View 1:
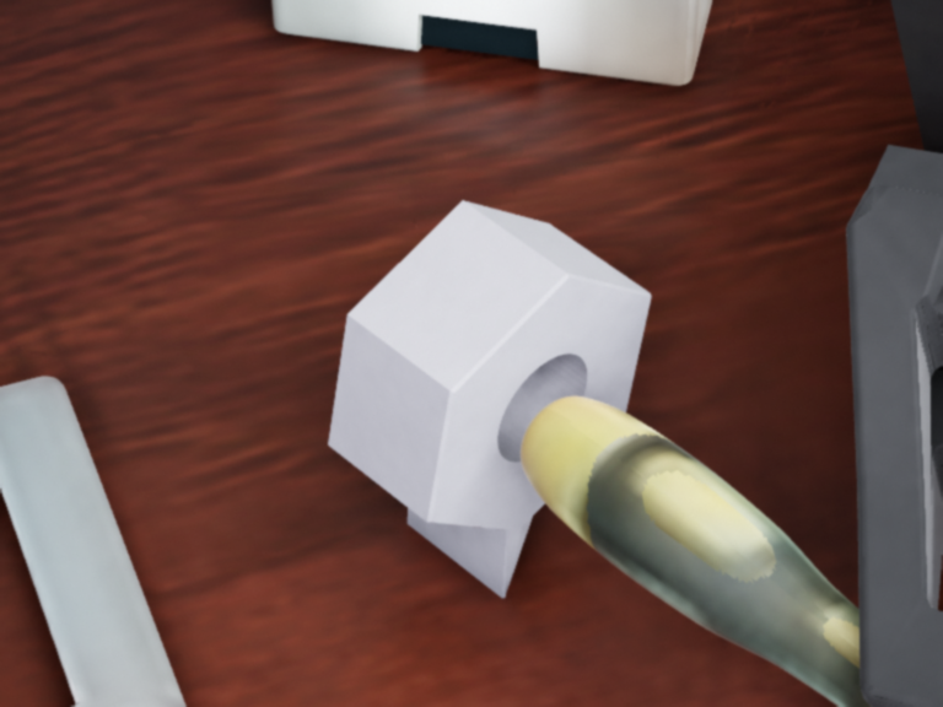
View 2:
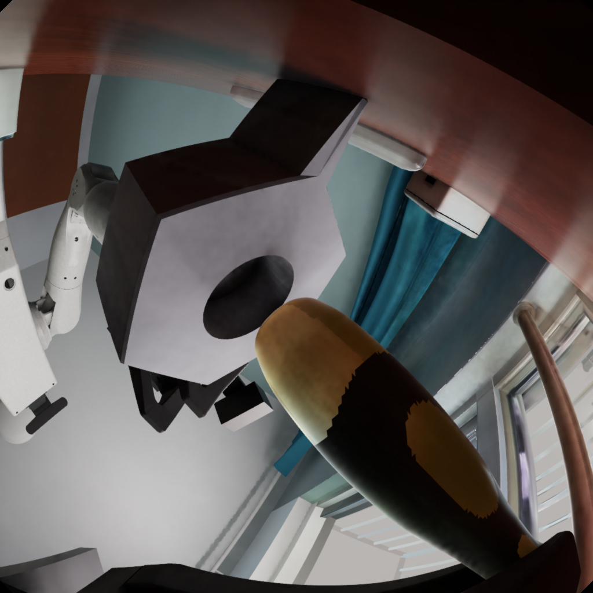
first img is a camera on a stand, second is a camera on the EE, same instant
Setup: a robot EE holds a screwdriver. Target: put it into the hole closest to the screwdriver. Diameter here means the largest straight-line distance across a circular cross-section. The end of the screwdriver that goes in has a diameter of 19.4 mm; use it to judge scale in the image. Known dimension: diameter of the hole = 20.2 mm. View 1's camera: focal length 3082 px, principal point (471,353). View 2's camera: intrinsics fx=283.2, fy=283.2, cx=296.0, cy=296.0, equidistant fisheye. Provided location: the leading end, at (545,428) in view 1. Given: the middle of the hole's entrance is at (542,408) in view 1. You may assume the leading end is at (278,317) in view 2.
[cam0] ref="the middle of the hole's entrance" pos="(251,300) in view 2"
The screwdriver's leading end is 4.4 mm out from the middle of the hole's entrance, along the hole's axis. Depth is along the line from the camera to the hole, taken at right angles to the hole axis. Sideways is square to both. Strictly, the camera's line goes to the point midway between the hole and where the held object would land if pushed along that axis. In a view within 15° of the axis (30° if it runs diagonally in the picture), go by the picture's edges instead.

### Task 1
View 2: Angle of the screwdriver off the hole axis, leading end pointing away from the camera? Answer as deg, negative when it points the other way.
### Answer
-6

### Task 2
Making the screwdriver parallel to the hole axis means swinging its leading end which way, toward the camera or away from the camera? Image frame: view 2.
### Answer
away
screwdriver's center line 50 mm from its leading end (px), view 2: (456,506)
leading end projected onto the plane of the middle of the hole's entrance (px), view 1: (525,414)
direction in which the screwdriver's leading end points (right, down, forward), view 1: [-0.64, -0.49, 0.60]
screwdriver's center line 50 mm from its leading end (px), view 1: (765,597)
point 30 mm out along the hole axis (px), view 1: (679,508)
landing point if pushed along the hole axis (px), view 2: (265,302)
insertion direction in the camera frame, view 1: [-0.69, -0.51, 0.51]

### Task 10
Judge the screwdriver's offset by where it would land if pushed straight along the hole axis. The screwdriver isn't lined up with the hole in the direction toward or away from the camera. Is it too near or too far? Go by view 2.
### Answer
Too far
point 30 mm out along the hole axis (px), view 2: (365,427)

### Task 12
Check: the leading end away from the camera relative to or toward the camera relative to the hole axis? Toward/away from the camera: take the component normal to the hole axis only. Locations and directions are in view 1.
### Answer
toward

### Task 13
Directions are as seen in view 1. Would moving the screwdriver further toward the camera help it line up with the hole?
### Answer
No
